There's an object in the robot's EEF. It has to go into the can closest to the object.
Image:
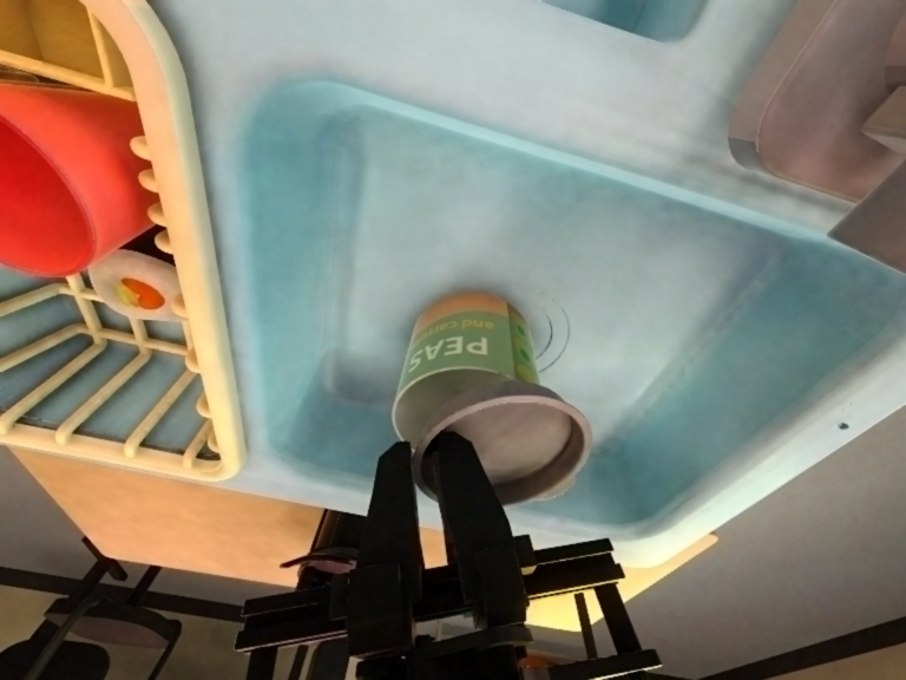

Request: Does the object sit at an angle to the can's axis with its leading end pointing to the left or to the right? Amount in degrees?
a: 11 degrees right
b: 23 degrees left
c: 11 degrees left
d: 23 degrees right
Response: c

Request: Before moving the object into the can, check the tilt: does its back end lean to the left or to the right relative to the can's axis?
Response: Right

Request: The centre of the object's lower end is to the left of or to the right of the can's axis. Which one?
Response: Right

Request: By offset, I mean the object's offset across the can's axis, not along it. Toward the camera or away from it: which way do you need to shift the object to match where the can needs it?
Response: Away

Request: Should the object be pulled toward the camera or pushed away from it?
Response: pushed
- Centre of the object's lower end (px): (496,438)
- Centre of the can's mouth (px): (467,424)
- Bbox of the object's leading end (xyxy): [420, 380, 571, 483]
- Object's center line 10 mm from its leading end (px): (503,460)
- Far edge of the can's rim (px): (469,468)
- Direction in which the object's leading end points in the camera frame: [-0.13, -0.58, 0.80]
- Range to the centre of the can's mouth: 15.0 cm
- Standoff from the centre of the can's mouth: 8 mm
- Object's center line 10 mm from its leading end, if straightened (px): (497,461)
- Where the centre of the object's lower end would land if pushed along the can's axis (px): (496,422)
